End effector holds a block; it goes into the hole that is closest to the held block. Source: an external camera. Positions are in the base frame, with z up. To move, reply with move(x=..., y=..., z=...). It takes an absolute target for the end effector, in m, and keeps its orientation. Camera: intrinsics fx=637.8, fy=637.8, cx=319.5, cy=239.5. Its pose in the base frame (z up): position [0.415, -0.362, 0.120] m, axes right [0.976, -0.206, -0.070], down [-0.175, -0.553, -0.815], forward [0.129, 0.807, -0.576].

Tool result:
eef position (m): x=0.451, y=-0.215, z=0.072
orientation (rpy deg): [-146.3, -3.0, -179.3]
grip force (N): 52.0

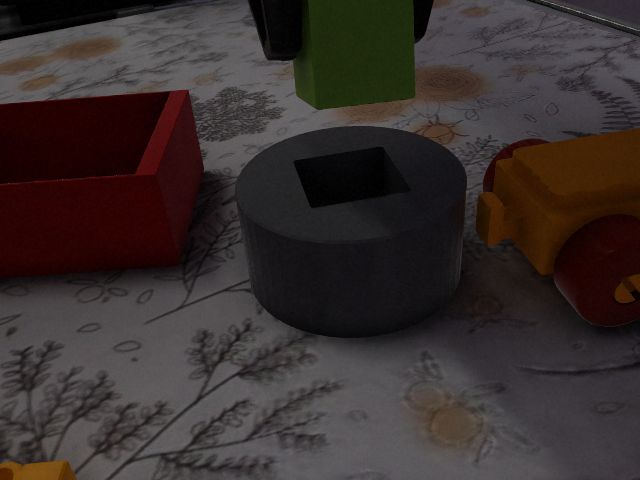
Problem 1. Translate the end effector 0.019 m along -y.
move(x=0.451, y=-0.234, z=0.072)
